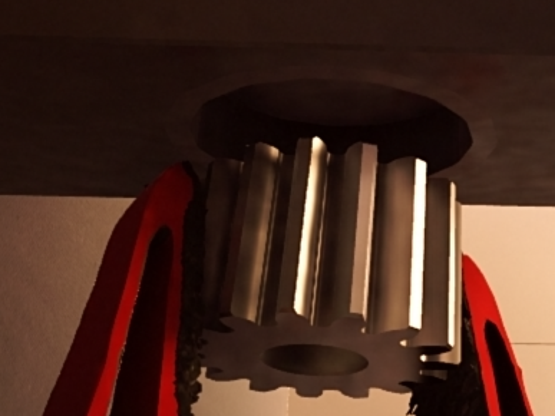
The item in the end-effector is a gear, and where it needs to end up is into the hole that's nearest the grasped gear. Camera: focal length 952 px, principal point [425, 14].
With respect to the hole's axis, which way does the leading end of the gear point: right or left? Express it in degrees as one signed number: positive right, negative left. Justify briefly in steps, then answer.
Leading end at [329, 199]
20 mm back along its center line: [317, 324]
If it were straight, that would be at [322, 328]
The difference has a component of 4.4 px left
At about 6.74 px/mm, that's 4.4 / 6.74 = 0.7 mm
Its rear end leans asin(0.7 / 20) = 2° that way, so its leading end points right
Final answer: 2
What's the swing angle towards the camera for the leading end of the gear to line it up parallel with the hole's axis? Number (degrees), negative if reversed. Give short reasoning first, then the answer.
Leading end at [329, 199]
20 mm back along its center line: [317, 324]
If it were straight, that would be at [322, 328]
The difference has a component of 3.0 px closer to the camera
At about 1.41 px/mm, that's 3.0 / 1.41 = 2.1 mm
Its rear end leans asin(2.1 / 20) = 6° that way, so its leading end points farther from the camera
Final answer: 6
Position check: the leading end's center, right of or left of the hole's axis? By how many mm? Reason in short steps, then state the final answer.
Leading end at [329, 199], hole at [332, 139]
Gap along the axis ≈ 10.5 mm
Pushed straight in, it lands at [333, 138]
Its miss has a component of 1.0 px right
Scale that way ≈ 6.04 px/mm
Offset = 1.0 / 6.04 = 0.2 mm
Final answer: 0.2 mm right
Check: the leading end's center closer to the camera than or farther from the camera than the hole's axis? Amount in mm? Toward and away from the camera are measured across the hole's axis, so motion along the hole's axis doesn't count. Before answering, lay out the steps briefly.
Leading end at [329, 199], hole at [332, 139]
Gap along the axis ≈ 10.5 mm
Pushed straight in, it lands at [333, 138]
Its miss has a component of 1.4 px closer to the camera
Scale that way ≈ 2.29 px/mm
Offset = 1.4 / 2.29 = 0.6 mm
Final answer: 0.6 mm closer
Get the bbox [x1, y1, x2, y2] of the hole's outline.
[189, 78, 472, 186]
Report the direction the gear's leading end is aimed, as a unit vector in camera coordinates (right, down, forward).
[0.03, -0.81, 0.59]
